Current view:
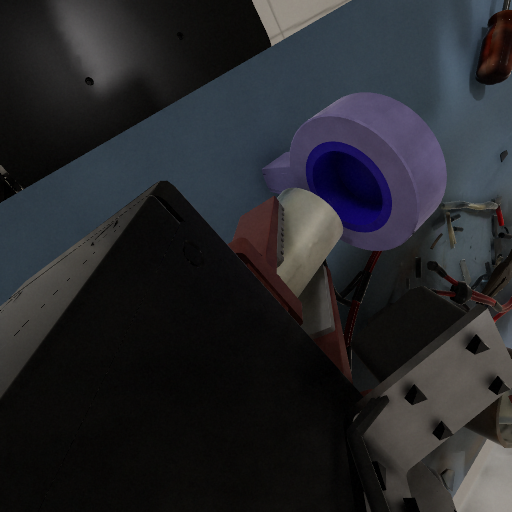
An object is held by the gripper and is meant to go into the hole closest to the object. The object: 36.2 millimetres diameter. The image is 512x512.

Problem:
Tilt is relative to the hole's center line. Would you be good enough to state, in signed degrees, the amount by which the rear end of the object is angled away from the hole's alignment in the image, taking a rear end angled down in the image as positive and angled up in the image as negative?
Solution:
+11°
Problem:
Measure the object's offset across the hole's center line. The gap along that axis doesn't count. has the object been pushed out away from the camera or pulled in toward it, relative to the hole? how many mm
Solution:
pushed out away from the camera, 20 mm
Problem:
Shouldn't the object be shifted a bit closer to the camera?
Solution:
Yes
